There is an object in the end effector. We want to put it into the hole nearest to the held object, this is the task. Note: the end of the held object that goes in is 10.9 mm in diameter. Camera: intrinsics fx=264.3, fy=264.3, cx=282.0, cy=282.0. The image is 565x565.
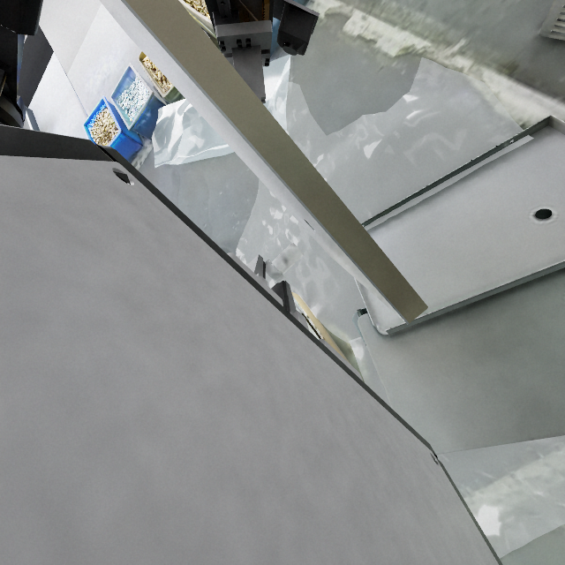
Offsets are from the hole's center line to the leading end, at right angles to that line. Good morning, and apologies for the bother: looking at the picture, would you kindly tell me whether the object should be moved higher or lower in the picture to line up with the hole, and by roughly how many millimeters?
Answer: Higher, by 5 mm
